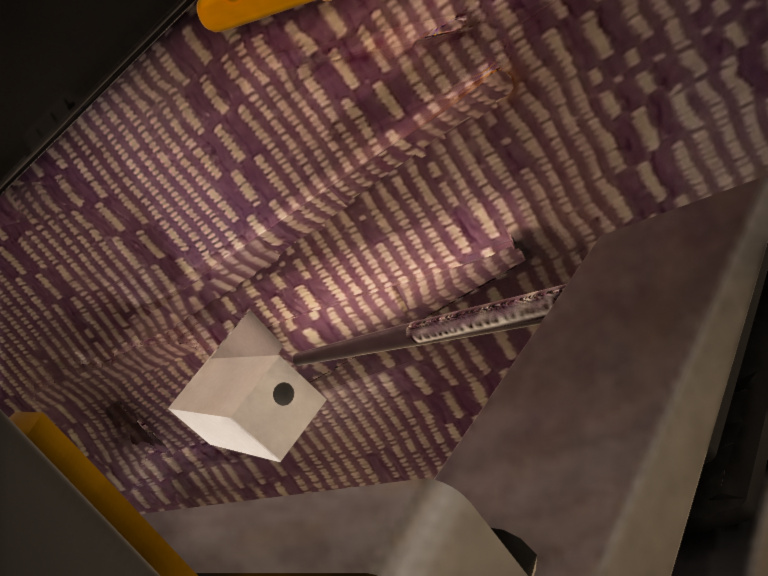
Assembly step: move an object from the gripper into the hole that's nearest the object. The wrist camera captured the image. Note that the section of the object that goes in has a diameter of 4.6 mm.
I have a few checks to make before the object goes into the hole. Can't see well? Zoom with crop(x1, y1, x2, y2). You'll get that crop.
crop(220, 290, 360, 430)
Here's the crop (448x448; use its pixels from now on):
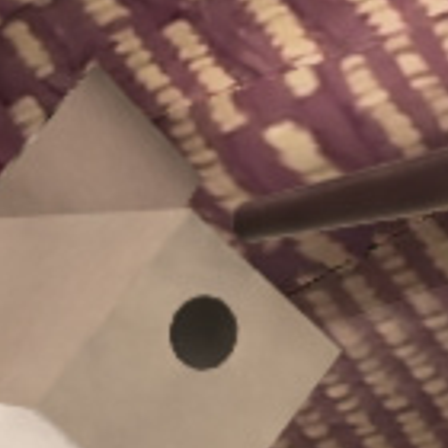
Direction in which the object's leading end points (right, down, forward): [-0.57, 0.18, 0.80]
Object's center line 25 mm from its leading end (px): (404, 187)
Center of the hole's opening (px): (203, 332)
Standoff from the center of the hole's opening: 1.1 mm
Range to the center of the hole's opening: 20.5 cm
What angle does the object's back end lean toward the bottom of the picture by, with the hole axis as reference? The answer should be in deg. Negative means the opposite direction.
-5.2
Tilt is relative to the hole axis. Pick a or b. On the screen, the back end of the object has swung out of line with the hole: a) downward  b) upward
b
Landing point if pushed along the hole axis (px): (237, 223)
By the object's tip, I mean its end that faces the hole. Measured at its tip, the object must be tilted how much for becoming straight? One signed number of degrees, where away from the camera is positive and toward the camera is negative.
+4.3°
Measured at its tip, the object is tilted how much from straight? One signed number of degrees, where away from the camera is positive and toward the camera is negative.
-4.3°
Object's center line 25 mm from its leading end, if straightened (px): (382, 217)
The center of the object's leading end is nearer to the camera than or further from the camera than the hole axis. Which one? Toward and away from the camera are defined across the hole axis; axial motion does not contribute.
Further
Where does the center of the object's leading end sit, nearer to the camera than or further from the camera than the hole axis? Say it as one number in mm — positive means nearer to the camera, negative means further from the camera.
-2.7
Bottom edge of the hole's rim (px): (203, 367)
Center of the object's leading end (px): (242, 222)
